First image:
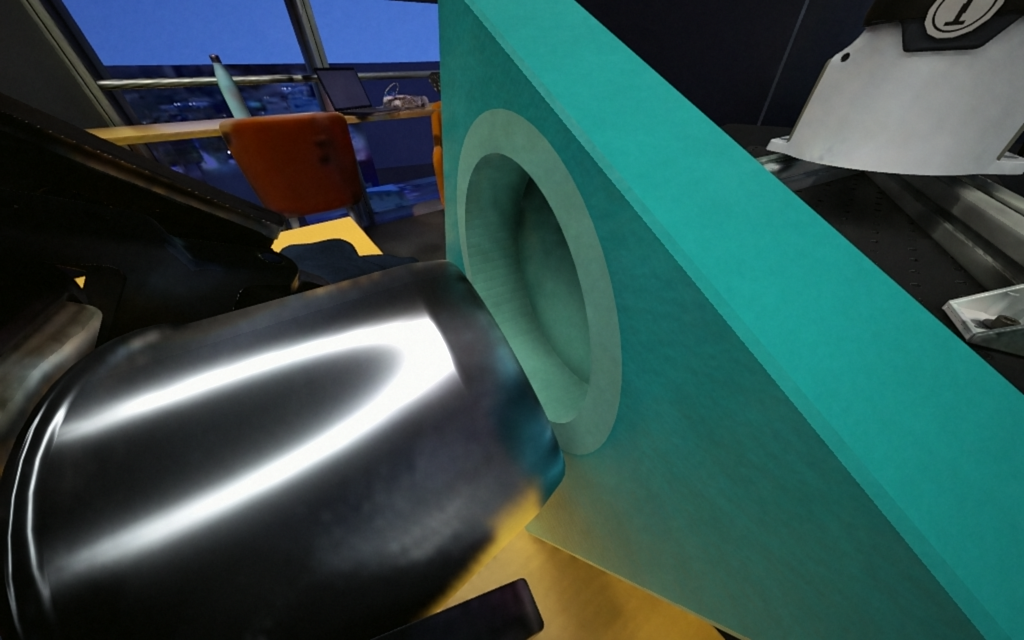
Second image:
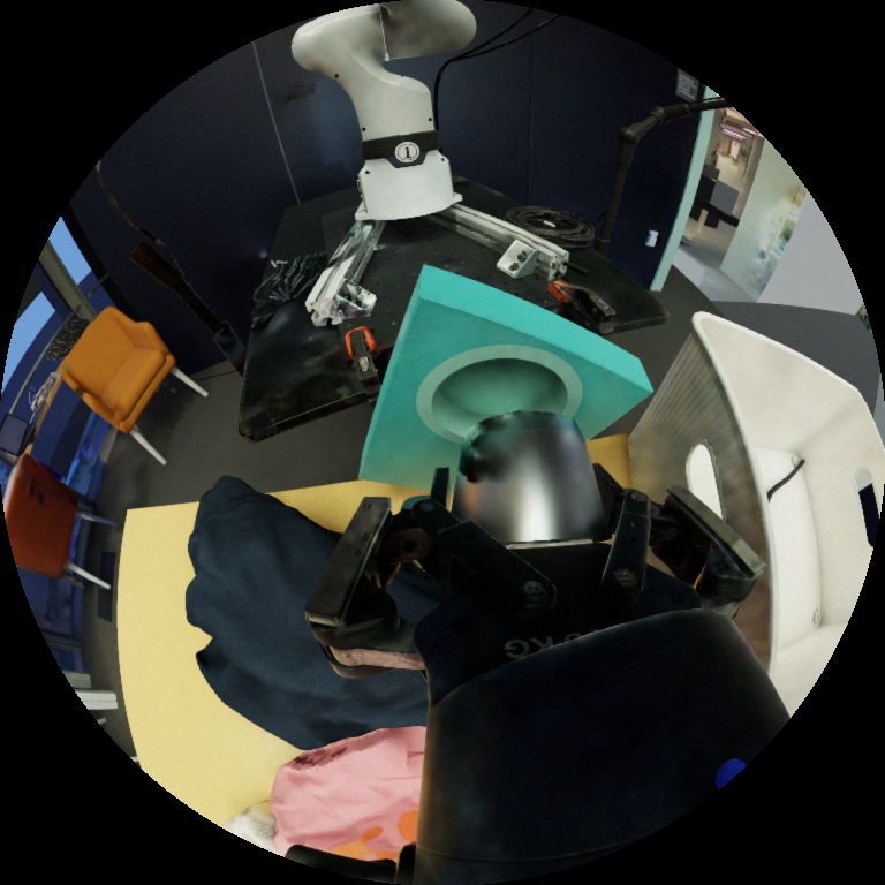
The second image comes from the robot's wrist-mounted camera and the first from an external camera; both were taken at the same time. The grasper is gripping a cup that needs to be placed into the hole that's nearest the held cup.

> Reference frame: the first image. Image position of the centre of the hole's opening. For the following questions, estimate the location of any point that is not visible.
x=509, y=297
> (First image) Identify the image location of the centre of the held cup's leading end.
x=503, y=362
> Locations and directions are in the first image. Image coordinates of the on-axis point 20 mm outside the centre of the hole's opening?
x=434, y=319
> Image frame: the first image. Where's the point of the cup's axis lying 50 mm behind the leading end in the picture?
x=304, y=474
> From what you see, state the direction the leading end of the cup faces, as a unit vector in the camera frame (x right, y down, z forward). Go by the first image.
[0.87, -0.46, 0.18]
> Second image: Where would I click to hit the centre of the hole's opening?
x=500, y=407
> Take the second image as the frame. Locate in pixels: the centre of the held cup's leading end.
x=521, y=430
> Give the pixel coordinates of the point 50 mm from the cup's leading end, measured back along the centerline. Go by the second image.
x=527, y=531
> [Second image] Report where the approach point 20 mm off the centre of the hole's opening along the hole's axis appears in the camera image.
x=503, y=442
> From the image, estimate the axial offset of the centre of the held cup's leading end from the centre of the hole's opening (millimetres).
7.4 mm
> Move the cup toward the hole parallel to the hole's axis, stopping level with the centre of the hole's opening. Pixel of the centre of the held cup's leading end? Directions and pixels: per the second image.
x=520, y=418
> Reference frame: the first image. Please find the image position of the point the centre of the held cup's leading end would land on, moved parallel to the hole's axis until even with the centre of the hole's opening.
x=530, y=353
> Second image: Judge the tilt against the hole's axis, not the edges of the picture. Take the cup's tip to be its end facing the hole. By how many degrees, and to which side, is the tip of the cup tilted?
2° to the right
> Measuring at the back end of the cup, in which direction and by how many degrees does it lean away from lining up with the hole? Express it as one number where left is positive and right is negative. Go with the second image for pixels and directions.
+2°
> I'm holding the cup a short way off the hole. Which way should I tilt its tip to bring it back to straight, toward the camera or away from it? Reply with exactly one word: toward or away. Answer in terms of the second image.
away
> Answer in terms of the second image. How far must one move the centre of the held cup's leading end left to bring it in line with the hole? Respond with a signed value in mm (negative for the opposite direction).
+9.4
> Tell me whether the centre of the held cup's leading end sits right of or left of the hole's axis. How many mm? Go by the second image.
Right, 9.4 mm
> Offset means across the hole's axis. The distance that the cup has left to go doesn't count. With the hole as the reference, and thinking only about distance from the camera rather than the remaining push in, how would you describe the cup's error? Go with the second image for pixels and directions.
Further from the camera than the target
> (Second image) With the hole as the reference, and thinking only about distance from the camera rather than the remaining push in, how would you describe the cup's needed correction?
Closer to the camera
